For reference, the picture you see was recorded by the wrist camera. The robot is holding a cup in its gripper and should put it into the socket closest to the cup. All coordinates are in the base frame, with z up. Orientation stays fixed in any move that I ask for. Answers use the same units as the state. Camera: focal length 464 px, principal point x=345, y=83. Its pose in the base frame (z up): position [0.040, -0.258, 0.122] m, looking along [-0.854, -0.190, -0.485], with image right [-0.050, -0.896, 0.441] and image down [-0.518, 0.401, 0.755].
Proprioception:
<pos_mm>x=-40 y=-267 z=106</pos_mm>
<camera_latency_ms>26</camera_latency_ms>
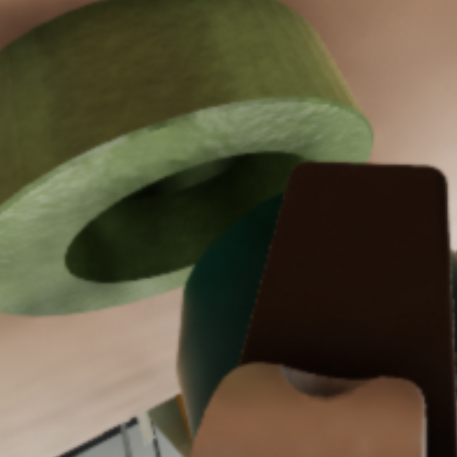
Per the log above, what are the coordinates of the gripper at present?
x=-40 y=-267 z=106

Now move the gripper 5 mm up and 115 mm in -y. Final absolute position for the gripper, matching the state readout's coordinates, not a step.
x=-40 y=-382 z=111
